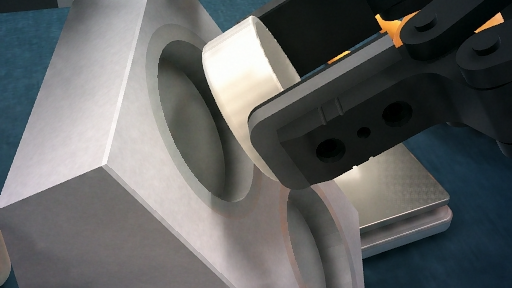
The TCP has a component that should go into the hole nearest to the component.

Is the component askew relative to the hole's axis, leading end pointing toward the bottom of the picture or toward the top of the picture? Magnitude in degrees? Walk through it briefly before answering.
Leading end at (241, 114)
10 mm back along its center line: (274, 95)
If it were straight, that would be at (275, 100)
The difference has a component of 4.6 px toward the top of the picture
At about 3.94 px/mm, that's 4.6 / 3.94 = 1.2 mm
Its tail end leans asin(1.2 / 10) = 7° that way, so its leading end points toward the bottom of the picture
Answer: Down, 7 degrees
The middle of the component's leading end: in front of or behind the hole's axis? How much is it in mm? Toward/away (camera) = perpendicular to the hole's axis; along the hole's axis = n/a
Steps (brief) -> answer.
Leading end at (241, 114), hole at (209, 120)
Gap along the axis ≈ 7.3 mm
Pushed straight in, it lands at (217, 124)
Its miss has a component of 5.5 px away from the viewer
Scale that way ≈ 1.62 px/mm
Offset = 5.5 / 1.62 = 3.4 mm
Answer: Behind, 3.4 mm
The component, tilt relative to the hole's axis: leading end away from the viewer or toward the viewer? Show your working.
Leading end at (241, 114)
10 mm back along its center line: (274, 95)
If it were straight, that would be at (275, 100)
The difference has a component of 2.3 px away from the viewer
At about 1.33 px/mm, that's 2.3 / 1.33 = 1.7 mm
Its tail end leans asin(1.7 / 10) = 10° that way, so its leading end points toward the viewer
Answer: Toward
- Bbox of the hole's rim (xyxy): [157, 40, 253, 202]
